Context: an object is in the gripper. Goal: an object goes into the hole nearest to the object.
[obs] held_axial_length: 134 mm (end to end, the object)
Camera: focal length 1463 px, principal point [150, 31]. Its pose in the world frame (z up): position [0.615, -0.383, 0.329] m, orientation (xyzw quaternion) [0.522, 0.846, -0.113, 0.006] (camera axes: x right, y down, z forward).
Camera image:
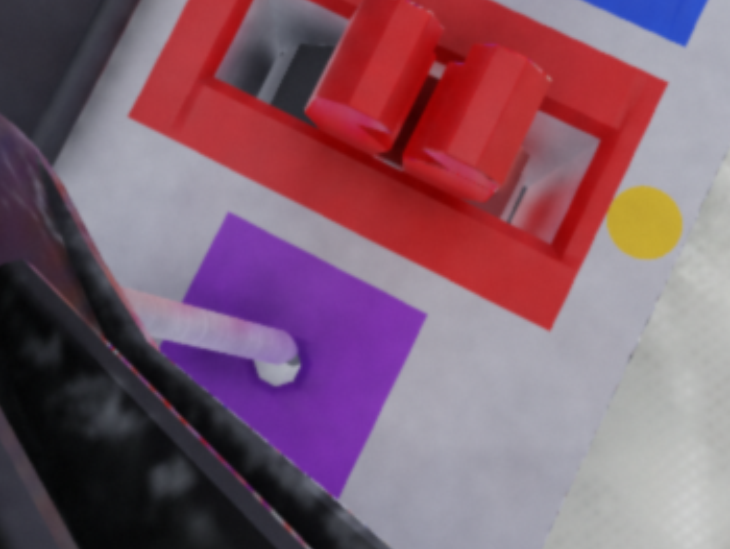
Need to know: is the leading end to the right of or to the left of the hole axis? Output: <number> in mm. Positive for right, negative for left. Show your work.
Leading end at [289, 350], hole at [276, 362]
Gap along the axis ≈ 3.9 mm
Pushed straight in, it lands at [290, 349]
Its miss has a component of 14.2 px right
Scale that way ≈ 6.59 px/mm
Offset = 14.2 / 6.59 = 2.2 mm
Answer: 2.2
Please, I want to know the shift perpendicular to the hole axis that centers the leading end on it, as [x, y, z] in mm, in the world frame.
[2.7, -1.0, 0.0]
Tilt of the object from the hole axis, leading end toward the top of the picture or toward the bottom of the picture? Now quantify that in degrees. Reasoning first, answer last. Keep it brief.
Leading end at [289, 350]
30 mm back along its center line: [196, 326]
If it were straight, that would be at [281, 356]
The difference has a component of 29.1 px toward the top of the picture
At about 7.8 px/mm, that's 29.1 / 7.8 = 3.7 mm
Its tail end leans asin(3.7 / 30) = 7° that way, so its leading end points toward the bottom of the picture
Answer: Down, 7°
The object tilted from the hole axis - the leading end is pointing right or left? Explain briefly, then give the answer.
Leading end at [289, 350]
30 mm back along its center line: [196, 326]
If it were straight, that would be at [281, 356]
The difference has a component of 86.5 px left
At about 7.62 px/mm, that's 86.5 / 7.62 = 11.4 mm
Its tail end leans asin(11.4 / 30) = 22° that way, so its leading end points right
Answer: Right
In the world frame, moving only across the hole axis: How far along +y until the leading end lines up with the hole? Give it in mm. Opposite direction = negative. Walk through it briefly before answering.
Move right ≈ -2.2 mm, along [-0.46, 0.89, 0.00]
Move toward the bottom of the picture ≈ 2.0 mm, along [0.89, 0.46, 0.00]
y: -2.2 × 0.89 + 2.0 × 0.46 = -1.0 mm
Answer: -1.0
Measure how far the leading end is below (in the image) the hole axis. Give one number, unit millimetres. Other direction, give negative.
-2.0
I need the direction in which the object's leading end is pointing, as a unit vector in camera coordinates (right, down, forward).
[0.49, 0.28, 0.82]
